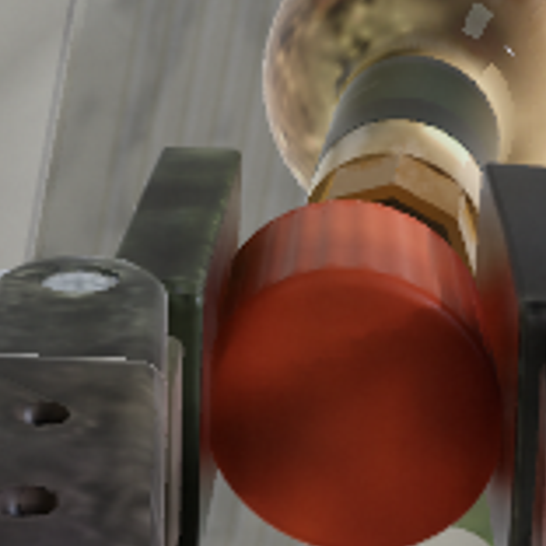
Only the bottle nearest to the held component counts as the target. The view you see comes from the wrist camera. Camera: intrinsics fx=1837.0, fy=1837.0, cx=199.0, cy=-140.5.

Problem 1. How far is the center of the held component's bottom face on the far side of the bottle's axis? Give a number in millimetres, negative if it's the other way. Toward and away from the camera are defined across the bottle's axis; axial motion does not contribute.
-5.8
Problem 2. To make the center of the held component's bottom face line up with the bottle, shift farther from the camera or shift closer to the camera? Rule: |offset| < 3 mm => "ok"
farther
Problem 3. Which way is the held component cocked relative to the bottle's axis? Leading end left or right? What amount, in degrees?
left, 6°
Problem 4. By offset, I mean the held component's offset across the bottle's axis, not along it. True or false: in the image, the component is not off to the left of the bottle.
False
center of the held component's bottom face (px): x=350, y=327
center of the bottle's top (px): x=383, y=272
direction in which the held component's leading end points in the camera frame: [0.07, -0.14, 0.99]
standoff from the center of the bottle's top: 32.2 mm
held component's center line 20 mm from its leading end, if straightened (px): x=325, y=423
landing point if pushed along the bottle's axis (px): x=379, y=215
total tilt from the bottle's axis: 6°
